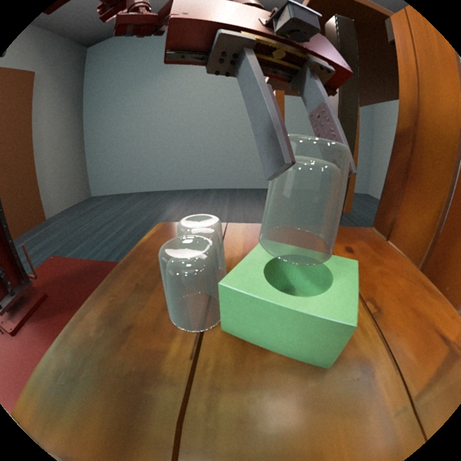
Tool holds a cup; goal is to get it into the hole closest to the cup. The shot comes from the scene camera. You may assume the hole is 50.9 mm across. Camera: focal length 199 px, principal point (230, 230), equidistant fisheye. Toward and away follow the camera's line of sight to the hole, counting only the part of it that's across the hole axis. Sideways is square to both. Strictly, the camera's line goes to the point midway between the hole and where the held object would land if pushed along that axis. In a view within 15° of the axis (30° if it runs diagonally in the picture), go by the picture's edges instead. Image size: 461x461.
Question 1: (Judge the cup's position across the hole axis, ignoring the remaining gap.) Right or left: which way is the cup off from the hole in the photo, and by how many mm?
Left, 5 mm
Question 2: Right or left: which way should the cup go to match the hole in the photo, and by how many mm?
Right, 5 mm
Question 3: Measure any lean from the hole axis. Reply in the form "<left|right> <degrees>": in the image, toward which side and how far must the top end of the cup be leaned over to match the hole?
left 5
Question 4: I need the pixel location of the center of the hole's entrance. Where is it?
(298, 272)
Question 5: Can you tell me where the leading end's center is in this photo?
(295, 243)
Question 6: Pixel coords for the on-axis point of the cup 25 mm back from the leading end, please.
(303, 207)
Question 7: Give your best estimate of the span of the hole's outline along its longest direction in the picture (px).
70
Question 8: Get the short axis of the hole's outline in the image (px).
41
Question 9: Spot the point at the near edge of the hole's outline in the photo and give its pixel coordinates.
(294, 296)
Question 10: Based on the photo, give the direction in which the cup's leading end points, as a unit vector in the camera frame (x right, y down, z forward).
[-0.06, 0.89, 0.45]
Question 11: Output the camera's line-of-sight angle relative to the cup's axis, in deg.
62
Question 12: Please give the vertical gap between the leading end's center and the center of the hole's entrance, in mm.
23
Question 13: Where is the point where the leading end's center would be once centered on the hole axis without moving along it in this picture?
(304, 243)
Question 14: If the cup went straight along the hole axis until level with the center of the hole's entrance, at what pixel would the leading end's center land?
(291, 272)
